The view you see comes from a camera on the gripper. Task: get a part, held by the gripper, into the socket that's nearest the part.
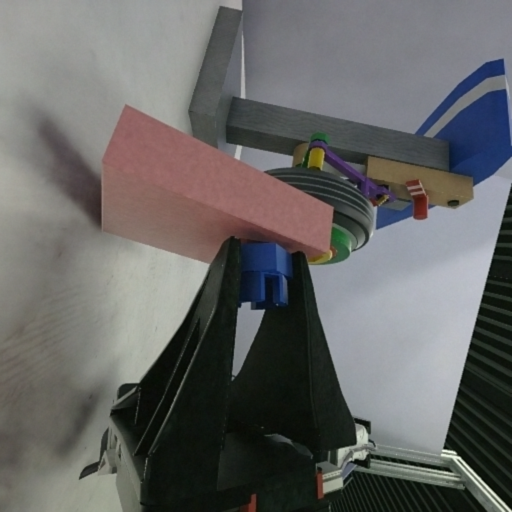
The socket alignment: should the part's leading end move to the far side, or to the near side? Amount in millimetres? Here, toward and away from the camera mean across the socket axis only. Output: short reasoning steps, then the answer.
Leading end at (256, 254), socket at (258, 251)
Gap along the axis ≈ 6.3 mm
Pushed straight in, it lands at (258, 242)
Its miss has a component of 9.3 px to the near side
Scale that way ≈ 0.68 px/mm
Offset = 9.3 / 0.68 = 13.7 mm
So: Far side, 13.7 mm

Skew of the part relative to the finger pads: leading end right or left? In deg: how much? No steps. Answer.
0°

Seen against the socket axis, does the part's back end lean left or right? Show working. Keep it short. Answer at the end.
Leading end at (256, 254)
20 mm back along its center line: (256, 296)
If it were straight, that would be at (248, 296)
The difference has a component of 8.2 px right
At about 2.24 px/mm, that's 8.2 / 2.24 = 3.7 mm
Its back end leans asin(3.7 / 20) = 11° that way, so its leading end points left
So: Right
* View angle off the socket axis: 71°
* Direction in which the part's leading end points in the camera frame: [-0.01, -0.94, 0.33]
